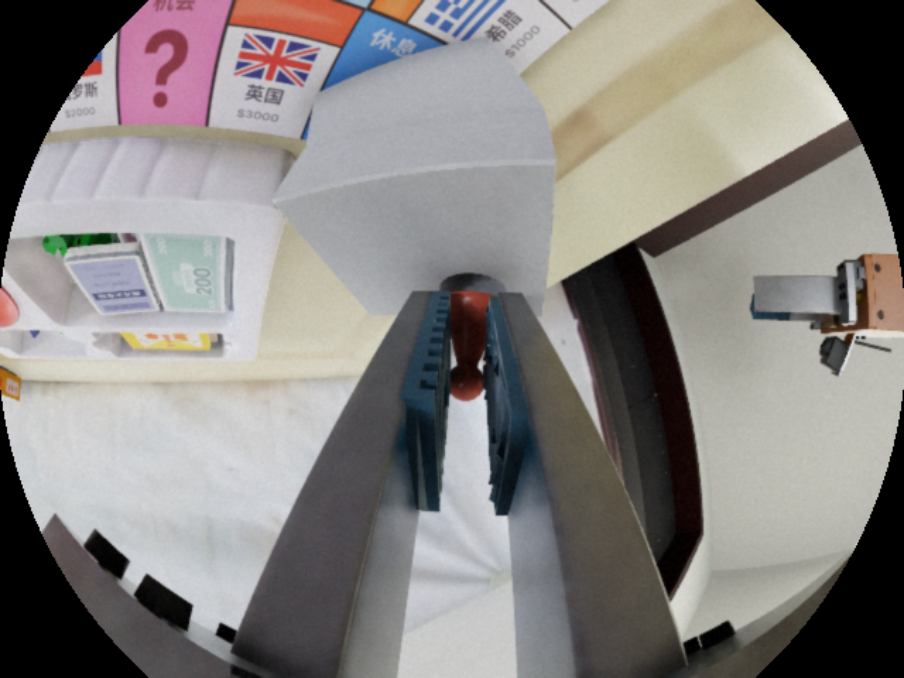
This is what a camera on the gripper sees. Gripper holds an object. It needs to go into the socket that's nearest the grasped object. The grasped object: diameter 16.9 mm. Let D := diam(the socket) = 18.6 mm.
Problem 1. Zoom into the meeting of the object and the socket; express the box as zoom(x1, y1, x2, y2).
zoom(360, 160, 590, 390)
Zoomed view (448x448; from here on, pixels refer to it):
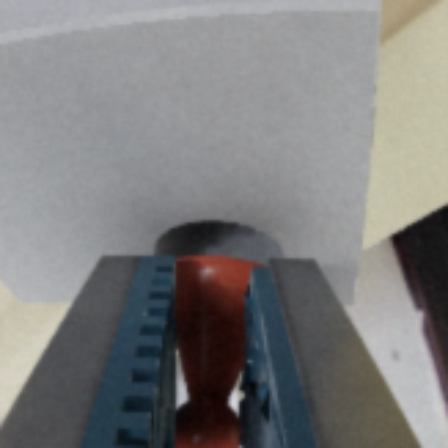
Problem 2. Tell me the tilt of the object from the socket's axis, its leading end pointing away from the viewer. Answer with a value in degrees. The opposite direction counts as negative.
-13
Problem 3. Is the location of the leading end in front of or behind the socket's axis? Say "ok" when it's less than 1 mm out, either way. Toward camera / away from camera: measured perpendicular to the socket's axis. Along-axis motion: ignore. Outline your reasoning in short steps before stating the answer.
Leading end at (219, 273), socket at (219, 258)
Gap along the axis ≈ 3.7 mm
Pushed straight in, it lands at (221, 251)
Its miss has a component of 7.5 px toward the viewer
Scale that way ≈ 3.7 px/mm
Offset = 7.5 / 3.7 = 2.0 mm
Final answer: in front
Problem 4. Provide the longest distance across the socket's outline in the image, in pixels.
132
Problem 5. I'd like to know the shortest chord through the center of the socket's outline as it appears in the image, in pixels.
68
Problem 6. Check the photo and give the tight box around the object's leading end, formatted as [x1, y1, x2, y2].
[157, 254, 281, 290]
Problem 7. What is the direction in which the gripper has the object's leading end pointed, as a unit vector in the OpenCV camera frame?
[0.10, -0.98, 0.15]
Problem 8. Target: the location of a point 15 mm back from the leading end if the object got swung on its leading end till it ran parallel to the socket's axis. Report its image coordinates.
(210, 377)
